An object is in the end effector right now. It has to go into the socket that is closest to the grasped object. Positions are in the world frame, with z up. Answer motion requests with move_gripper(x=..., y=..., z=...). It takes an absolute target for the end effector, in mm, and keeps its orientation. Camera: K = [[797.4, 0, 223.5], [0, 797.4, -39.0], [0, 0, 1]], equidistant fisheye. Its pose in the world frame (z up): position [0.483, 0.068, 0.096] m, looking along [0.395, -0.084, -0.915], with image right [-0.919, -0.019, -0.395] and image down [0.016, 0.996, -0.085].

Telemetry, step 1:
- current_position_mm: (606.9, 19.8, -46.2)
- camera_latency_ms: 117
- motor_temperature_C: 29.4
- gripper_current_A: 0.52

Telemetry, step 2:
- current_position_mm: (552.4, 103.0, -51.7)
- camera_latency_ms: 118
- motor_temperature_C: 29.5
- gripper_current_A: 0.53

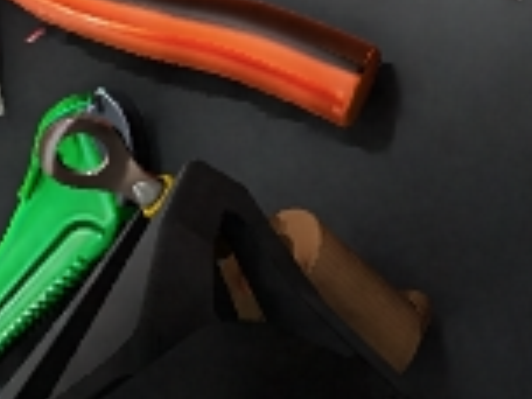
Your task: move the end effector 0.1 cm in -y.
move_gripper(x=552.4, y=102.0, z=-51.7)
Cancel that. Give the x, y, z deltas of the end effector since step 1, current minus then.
(-54.5, 83.2, -5.5)
